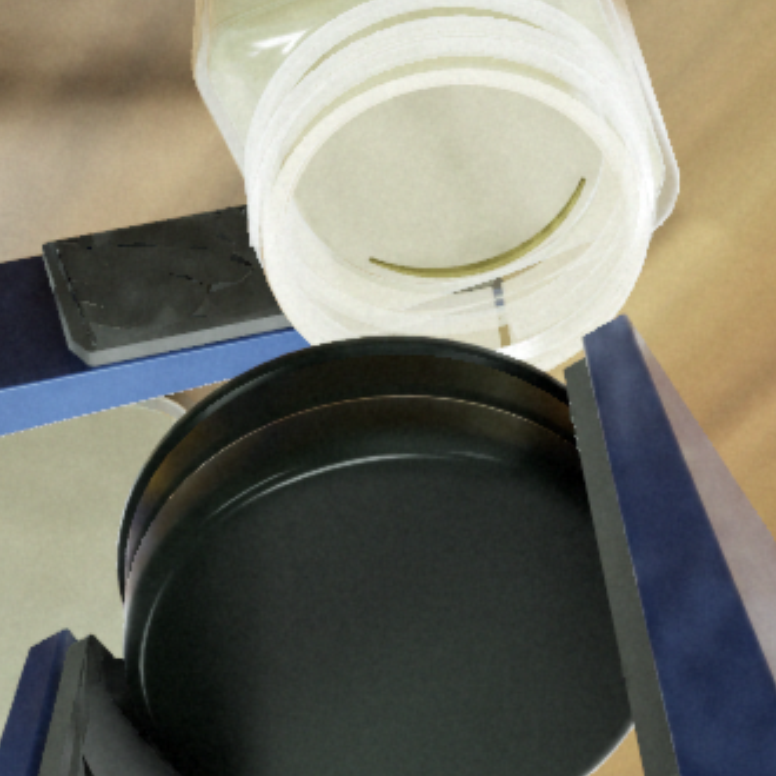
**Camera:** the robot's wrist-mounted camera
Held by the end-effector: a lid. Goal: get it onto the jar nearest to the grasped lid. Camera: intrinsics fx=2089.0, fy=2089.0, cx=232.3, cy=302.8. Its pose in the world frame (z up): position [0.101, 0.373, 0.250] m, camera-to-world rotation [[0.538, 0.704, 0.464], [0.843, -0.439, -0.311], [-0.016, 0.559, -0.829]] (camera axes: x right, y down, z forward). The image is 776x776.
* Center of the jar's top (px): (454, 239)
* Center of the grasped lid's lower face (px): (381, 553)
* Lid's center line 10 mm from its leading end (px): (393, 638)
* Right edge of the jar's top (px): (653, 219)
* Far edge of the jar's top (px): (468, 397)
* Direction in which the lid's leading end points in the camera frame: [-0.02, -0.53, 0.85]
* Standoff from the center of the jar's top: 37 mm
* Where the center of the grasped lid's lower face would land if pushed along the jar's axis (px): (364, 291)
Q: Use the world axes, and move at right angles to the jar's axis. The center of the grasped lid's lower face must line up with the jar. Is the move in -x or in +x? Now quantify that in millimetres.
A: 1 mm -x
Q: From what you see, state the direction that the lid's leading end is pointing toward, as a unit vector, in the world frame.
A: [0.01, -0.05, -1.00]
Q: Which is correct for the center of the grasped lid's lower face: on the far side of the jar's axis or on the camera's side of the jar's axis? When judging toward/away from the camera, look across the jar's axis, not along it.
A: Far side
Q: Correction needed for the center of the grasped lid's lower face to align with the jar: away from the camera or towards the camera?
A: Towards
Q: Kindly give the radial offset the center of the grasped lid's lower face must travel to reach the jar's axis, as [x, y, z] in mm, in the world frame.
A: [-0.5, 9.9, 0.0]
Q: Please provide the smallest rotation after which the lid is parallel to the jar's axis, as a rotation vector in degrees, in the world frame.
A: [3, 0, 0]
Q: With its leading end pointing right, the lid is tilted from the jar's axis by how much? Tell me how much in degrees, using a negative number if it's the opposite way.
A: -2.4
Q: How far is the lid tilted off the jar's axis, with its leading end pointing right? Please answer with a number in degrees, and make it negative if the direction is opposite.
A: -2.4
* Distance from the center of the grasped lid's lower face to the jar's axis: 10 mm
